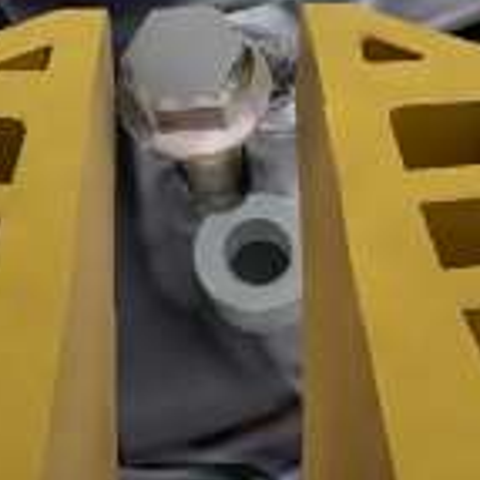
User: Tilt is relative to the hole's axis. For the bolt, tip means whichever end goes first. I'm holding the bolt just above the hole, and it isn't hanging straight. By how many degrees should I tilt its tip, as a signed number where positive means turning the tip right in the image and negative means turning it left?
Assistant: -2°
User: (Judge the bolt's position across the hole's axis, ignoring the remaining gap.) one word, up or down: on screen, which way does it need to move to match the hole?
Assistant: down
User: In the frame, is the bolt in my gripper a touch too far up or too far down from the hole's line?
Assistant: up
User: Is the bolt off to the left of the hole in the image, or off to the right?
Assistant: It's off to the left.
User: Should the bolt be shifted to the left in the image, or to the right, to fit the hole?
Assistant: It should be shifted to the right.
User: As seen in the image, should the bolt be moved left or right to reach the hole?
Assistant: Right
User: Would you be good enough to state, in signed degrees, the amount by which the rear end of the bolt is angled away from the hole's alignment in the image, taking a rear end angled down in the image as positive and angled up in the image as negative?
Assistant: -12°
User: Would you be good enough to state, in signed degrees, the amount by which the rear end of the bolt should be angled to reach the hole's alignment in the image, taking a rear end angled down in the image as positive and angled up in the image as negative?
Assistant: +12°
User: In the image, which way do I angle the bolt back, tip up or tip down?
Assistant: Tip up
